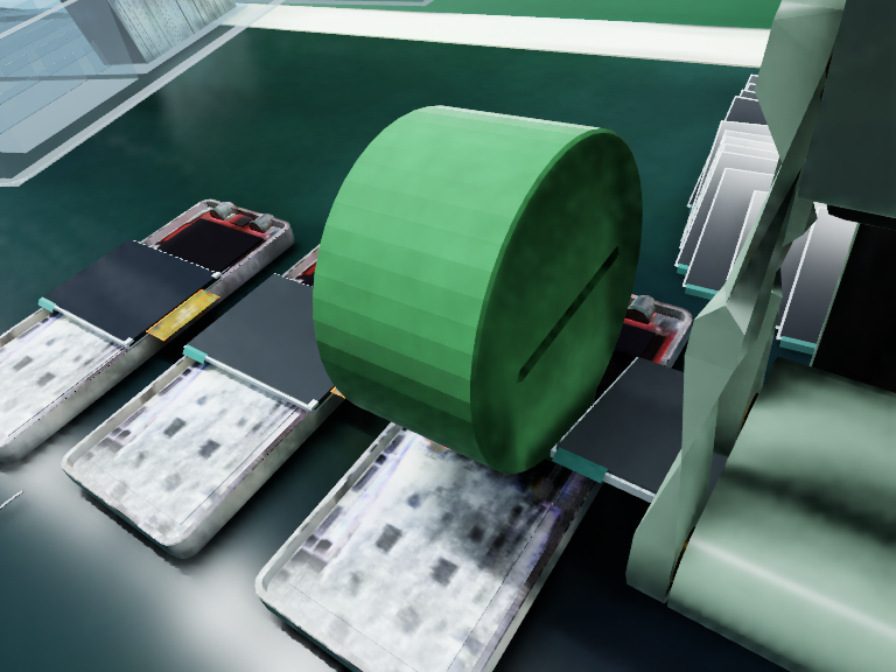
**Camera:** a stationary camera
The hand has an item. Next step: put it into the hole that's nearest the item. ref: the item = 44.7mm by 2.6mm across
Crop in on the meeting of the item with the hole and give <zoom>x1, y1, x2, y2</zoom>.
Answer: <zoom>270, 132, 810, 672</zoom>
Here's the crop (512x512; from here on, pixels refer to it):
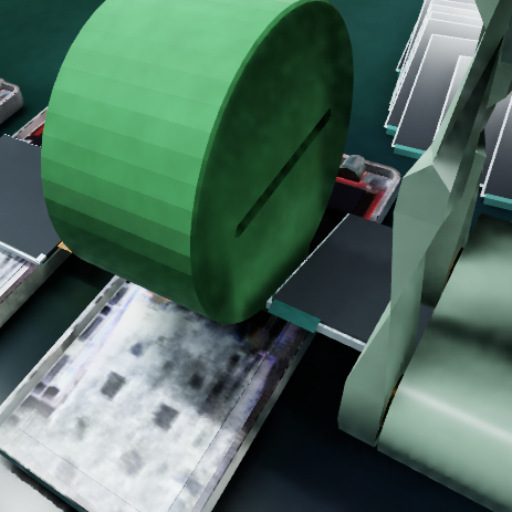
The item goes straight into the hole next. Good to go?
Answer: Not yet. Roll the item 14° counterclockwise, as seen from its rear end. Shift the item 17.4 mm up in the image and 16.1 mm closer to the camera. Then slide it straight in.
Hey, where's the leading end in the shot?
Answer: (308, 256)
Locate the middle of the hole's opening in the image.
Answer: (286, 169)
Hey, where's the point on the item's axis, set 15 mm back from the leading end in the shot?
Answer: (368, 280)
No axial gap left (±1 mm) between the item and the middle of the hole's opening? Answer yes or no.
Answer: no
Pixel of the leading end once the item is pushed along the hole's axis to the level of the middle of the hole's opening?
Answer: (285, 248)
